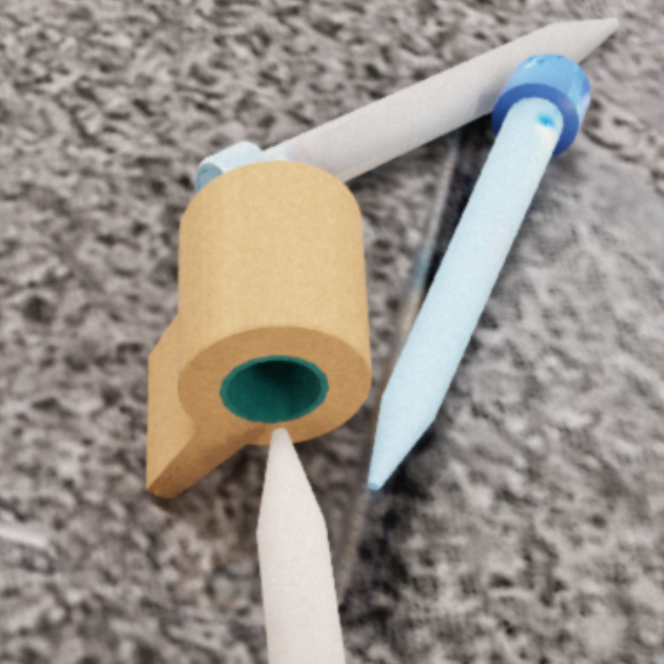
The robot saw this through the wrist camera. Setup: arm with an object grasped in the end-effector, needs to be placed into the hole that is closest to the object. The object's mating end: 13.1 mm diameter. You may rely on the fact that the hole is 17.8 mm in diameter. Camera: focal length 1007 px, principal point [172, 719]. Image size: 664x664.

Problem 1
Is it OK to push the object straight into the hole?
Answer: Not yet. Swing the object's back end 4° to the left, pivoting on its leading end. Move the object 8.4 mm nearer to the camera. Then guide it straight in.
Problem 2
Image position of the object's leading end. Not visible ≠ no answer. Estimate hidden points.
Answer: [279, 432]
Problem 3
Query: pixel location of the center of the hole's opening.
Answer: [273, 391]
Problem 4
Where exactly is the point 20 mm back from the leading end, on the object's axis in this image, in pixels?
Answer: [290, 520]
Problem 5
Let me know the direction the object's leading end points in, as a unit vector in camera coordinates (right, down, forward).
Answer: [-0.06, -0.94, 0.34]
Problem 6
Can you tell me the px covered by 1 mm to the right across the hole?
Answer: 5.3
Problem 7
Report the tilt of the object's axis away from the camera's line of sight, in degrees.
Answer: 55
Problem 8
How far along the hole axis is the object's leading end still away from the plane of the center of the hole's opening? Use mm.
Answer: 3.7 mm
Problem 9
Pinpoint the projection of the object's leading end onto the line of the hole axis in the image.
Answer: [274, 407]
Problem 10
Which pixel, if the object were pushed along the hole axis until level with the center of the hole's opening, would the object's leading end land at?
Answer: [279, 416]
